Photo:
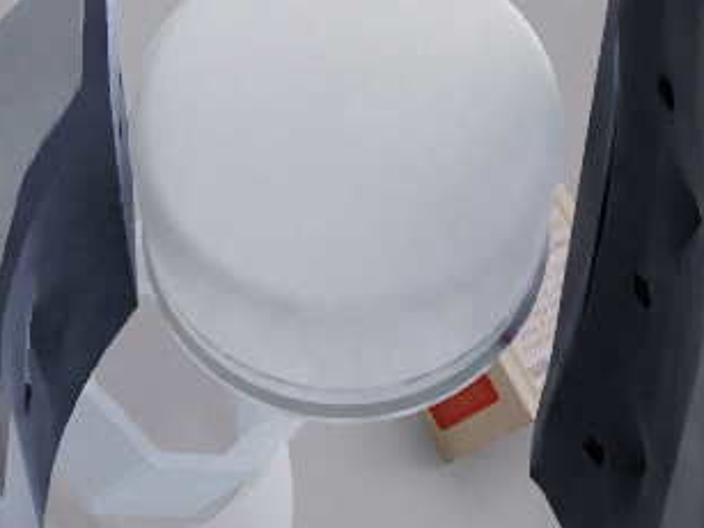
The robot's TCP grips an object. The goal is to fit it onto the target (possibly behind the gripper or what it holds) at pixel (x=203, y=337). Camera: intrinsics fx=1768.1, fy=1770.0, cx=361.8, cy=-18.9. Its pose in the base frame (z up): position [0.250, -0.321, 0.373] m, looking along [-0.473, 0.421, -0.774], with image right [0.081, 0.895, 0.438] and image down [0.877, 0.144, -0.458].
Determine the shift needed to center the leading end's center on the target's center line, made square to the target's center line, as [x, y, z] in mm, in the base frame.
[-0.1, -0.3, 0.0]
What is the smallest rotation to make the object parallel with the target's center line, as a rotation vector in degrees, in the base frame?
[-26, 2, 0]
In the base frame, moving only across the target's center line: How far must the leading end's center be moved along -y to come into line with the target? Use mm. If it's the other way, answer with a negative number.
+0.3
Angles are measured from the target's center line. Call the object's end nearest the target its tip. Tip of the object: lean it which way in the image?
Left
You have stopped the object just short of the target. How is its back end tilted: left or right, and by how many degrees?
Left, 26°
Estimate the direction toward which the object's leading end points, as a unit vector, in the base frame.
[0.04, 0.44, -0.90]
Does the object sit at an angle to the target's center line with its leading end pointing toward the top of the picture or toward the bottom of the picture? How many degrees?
0°
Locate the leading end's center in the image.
[346, 223]
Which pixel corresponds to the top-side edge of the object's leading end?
[347, 45]
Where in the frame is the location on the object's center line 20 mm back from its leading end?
[343, 111]
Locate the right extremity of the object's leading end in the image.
[549, 223]
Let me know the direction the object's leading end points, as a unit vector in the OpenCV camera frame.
[0.00, 0.51, 0.86]
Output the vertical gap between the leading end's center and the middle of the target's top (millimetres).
30.2 mm
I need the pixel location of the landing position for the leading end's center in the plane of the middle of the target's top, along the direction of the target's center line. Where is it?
[206, 338]
